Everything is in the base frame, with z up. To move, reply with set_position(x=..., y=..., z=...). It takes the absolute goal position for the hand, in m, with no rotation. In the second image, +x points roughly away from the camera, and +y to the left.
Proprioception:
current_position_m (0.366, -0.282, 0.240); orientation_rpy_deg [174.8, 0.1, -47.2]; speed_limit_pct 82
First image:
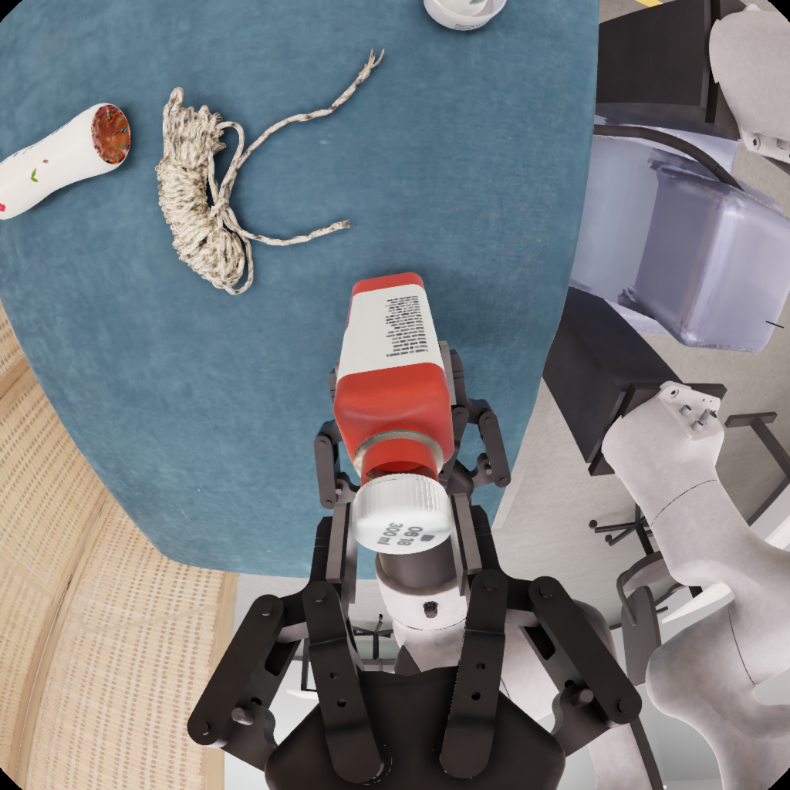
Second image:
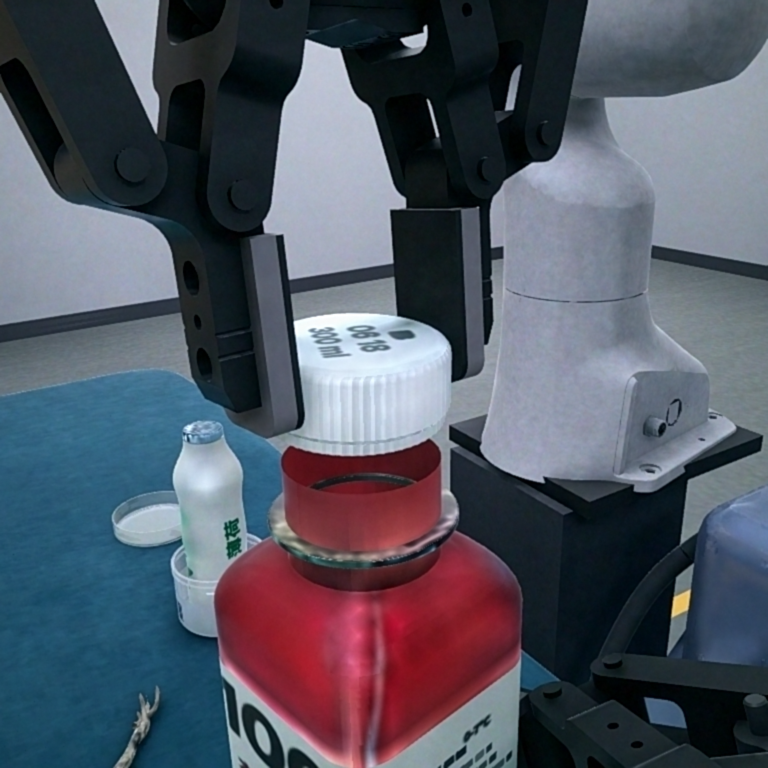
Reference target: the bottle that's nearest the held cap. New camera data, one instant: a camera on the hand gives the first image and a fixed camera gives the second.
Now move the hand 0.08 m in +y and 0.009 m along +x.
set_position(x=0.375, y=-0.202, z=0.240)
